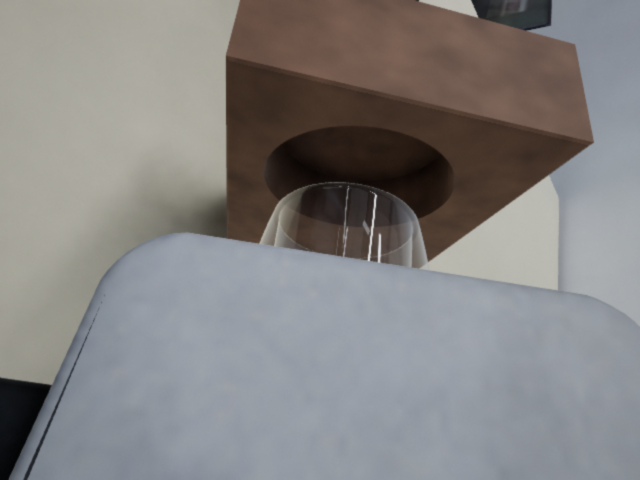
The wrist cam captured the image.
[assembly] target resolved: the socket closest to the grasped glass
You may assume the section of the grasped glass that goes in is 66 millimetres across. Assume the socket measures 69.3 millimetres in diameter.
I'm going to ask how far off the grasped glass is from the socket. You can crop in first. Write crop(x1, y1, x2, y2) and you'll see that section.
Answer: crop(160, 30, 480, 350)
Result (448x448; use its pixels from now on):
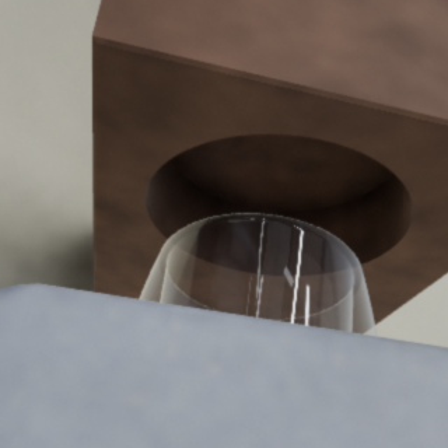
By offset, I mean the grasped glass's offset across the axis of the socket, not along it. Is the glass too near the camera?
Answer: No
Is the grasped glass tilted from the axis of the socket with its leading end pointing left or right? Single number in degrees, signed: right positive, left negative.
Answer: 1
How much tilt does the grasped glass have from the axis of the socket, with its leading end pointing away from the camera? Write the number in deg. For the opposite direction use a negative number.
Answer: 6
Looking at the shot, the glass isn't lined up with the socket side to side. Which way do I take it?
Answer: Right
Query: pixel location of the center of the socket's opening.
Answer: (275, 219)
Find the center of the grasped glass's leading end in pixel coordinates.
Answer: (259, 274)
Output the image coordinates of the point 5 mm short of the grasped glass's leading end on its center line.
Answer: (257, 289)
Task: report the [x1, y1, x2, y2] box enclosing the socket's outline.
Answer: [145, 134, 412, 275]
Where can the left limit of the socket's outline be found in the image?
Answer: (147, 210)
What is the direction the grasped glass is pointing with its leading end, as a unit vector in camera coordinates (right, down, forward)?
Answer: [0.12, -0.86, 0.49]
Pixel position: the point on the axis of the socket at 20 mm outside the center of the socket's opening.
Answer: (270, 288)
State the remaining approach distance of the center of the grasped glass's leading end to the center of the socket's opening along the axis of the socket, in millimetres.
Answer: 8.2 mm
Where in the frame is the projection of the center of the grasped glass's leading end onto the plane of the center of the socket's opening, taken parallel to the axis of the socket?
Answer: (261, 248)
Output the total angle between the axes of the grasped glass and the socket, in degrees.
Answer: 6
